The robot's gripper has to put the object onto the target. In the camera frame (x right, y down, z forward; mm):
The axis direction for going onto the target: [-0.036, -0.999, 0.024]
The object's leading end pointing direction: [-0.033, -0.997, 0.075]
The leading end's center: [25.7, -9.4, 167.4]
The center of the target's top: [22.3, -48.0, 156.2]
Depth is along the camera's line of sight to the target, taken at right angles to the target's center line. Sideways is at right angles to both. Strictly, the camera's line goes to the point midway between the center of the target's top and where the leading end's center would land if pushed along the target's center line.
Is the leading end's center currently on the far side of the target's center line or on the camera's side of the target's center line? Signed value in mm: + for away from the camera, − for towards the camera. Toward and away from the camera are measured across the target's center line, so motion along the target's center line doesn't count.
12
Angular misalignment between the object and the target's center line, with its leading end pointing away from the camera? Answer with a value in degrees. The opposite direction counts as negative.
3
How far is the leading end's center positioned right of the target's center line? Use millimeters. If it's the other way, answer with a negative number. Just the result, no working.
0
